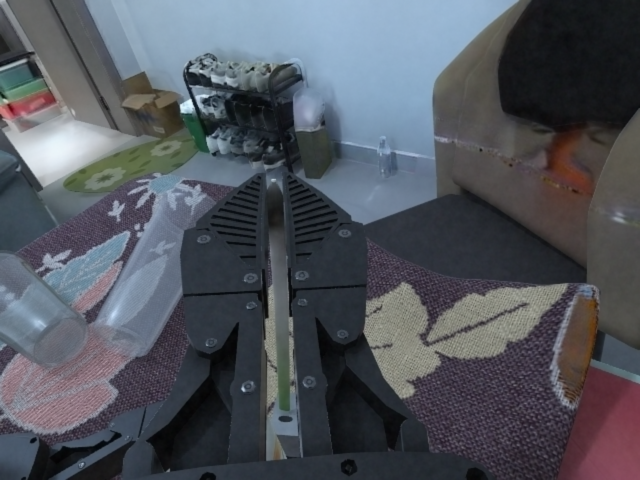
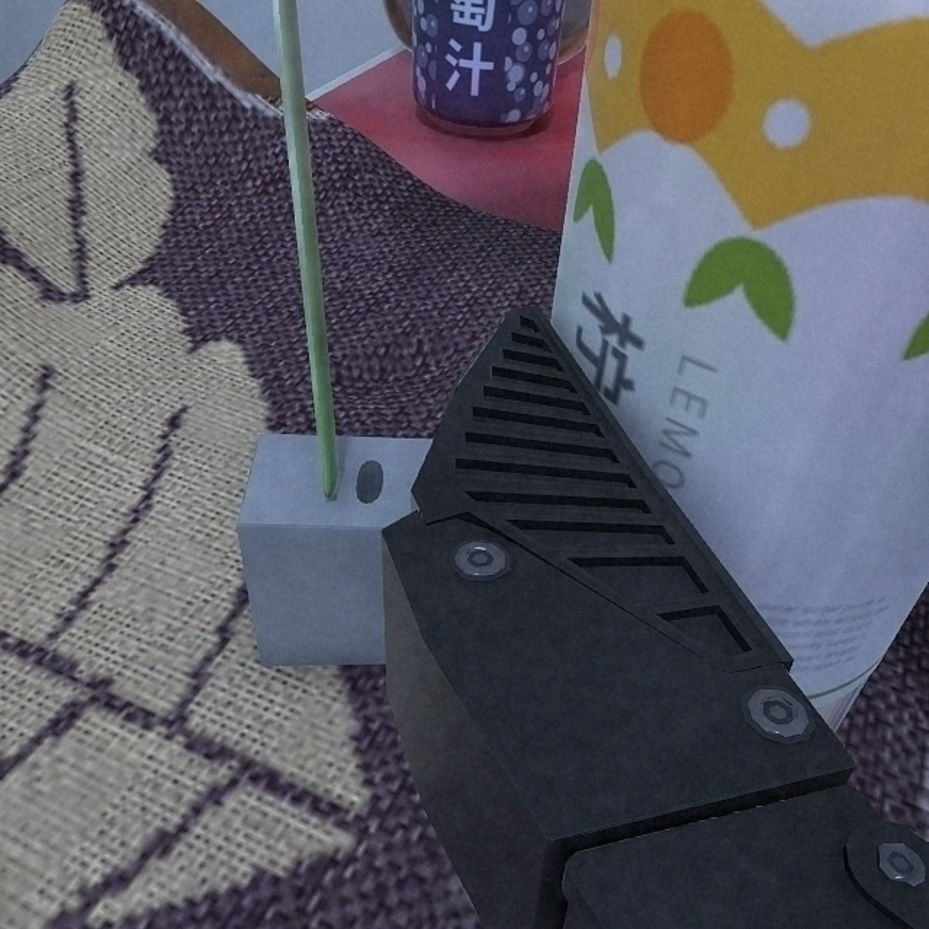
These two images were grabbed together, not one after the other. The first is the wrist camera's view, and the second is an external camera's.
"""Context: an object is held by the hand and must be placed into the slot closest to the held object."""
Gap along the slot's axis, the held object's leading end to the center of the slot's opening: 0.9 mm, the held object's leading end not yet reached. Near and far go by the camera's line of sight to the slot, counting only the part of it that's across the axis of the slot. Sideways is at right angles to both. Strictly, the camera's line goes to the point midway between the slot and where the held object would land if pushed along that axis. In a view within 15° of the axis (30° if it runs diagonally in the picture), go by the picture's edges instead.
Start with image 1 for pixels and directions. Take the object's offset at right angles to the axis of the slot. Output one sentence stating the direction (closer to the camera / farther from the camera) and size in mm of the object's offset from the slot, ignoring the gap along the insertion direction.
The object is 6.3 mm farther from the camera.
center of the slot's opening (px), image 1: [285, 419]
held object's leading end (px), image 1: [284, 409]
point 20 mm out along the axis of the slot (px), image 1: [279, 405]
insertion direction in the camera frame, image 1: [0.16, 0.75, 0.64]
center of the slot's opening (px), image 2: [370, 481]
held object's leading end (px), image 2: [331, 484]
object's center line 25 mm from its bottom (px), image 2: [318, 349]
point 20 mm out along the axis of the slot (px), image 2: [368, 389]
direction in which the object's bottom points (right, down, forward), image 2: [0.00, 0.85, 0.52]
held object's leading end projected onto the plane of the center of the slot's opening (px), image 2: [332, 487]
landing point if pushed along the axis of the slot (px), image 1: [284, 410]
